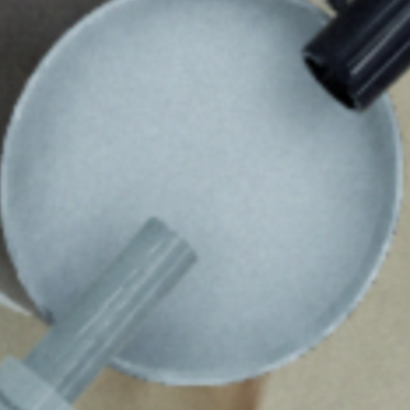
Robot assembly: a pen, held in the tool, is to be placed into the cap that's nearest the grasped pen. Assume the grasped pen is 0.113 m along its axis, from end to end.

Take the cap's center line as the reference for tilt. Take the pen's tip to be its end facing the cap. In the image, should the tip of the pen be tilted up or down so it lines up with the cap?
down
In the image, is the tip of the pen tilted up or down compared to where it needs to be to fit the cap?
up
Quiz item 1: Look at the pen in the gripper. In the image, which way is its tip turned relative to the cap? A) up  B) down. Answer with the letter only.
A
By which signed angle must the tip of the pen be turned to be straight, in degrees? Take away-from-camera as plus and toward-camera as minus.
-10.9°
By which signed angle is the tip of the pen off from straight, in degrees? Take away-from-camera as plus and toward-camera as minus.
+10.9°
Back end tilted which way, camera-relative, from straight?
Toward the camera.
